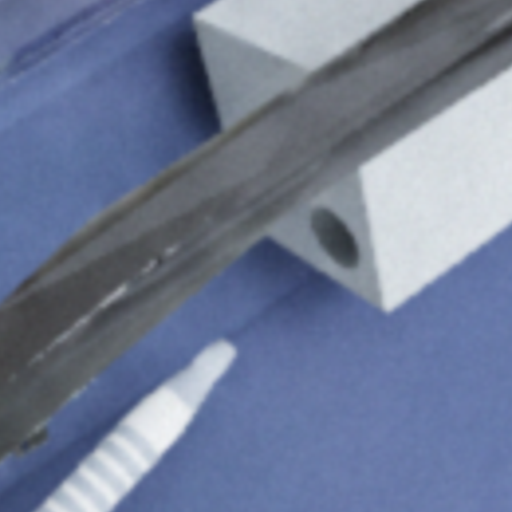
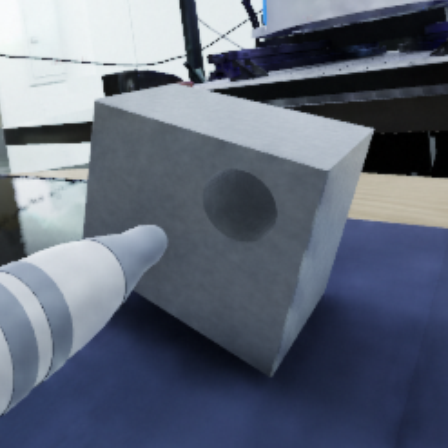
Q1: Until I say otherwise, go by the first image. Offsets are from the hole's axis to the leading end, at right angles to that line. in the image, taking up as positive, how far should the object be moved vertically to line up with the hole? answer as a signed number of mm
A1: +4.6 mm

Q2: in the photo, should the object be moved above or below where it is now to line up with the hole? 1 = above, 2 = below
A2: 1

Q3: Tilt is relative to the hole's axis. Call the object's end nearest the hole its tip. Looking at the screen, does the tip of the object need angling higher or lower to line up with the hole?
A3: Lower

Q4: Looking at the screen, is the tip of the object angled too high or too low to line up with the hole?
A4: Too high

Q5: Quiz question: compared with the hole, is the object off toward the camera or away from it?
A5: Toward it

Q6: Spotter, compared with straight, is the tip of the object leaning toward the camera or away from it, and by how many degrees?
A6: Away from the camera, 2°
